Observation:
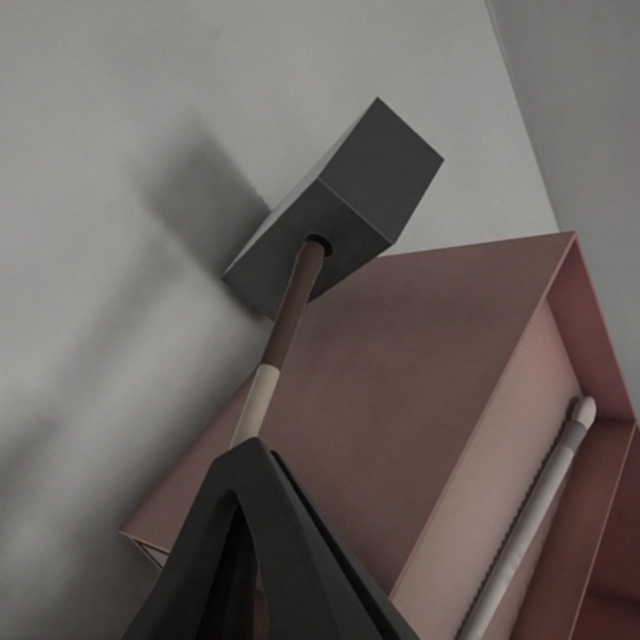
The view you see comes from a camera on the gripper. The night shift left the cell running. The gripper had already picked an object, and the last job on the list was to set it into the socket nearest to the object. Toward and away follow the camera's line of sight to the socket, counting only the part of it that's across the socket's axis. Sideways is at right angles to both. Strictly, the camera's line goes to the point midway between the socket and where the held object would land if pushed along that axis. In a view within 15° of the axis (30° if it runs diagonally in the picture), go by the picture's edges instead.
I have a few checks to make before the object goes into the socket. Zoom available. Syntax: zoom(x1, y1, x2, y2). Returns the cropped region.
zoom(220, 200, 380, 360)
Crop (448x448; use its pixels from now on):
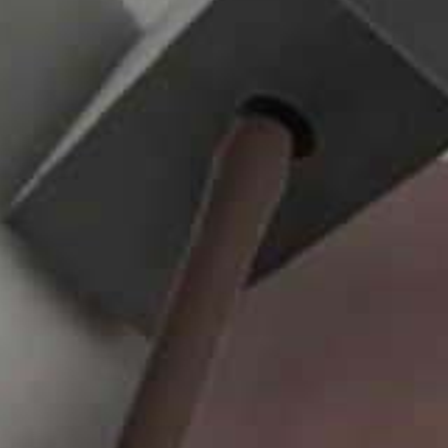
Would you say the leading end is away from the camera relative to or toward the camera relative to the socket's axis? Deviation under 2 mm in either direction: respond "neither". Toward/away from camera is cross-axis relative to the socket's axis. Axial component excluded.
toward
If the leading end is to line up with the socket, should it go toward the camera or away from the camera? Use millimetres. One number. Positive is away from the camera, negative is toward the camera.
3.1
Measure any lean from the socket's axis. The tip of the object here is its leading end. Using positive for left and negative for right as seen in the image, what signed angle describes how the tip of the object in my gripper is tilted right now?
11°
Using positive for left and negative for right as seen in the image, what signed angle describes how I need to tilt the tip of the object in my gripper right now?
-11°
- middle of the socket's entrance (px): (278, 127)
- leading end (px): (263, 135)
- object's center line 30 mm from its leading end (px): (184, 349)
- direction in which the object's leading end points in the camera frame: [0.27, -0.80, 0.53]
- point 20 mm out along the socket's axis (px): (195, 249)
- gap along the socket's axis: 4.3 mm
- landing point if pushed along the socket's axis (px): (280, 109)
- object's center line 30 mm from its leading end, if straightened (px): (130, 328)
